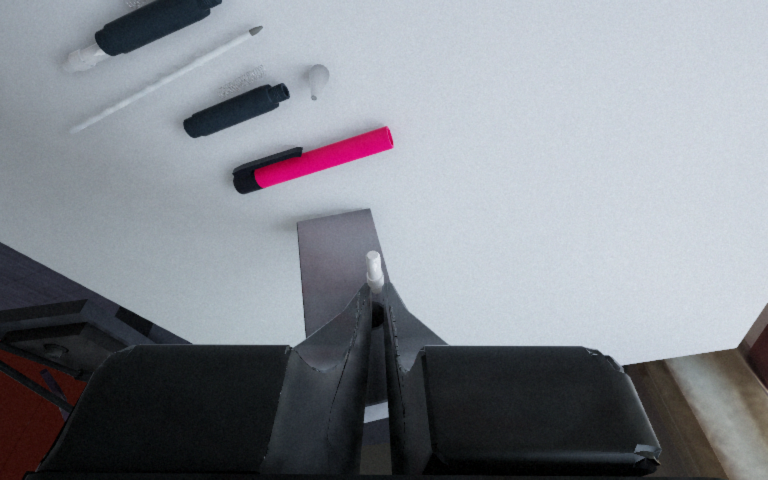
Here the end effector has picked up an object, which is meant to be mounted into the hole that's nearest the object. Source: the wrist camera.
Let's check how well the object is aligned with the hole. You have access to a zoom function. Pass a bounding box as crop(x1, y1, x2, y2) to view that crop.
crop(320, 240, 430, 350)
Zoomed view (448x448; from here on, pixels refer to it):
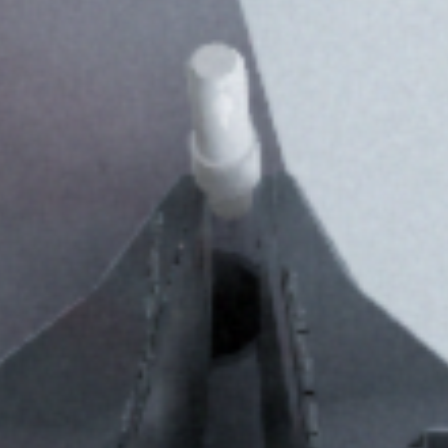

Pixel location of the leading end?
[230, 199]

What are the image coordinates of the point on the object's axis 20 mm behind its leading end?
[216, 75]

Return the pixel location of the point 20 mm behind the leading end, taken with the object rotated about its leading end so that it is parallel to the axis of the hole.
[215, 74]

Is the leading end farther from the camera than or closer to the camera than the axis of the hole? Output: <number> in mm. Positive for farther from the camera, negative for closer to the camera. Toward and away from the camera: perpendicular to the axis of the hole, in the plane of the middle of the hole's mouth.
2.5

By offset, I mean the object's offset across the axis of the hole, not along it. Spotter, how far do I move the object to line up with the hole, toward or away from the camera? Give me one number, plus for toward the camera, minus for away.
+2.5 mm

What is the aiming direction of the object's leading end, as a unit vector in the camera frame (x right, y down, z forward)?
[0.05, 0.65, 0.76]

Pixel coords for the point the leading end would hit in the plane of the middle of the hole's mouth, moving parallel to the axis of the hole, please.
[240, 282]

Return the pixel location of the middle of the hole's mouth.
[212, 307]

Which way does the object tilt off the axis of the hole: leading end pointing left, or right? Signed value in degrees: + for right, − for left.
0

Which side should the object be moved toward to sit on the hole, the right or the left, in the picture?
left

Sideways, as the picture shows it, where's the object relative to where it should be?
Too far right

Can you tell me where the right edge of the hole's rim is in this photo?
[267, 299]

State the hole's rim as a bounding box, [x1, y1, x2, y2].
[158, 259, 266, 358]
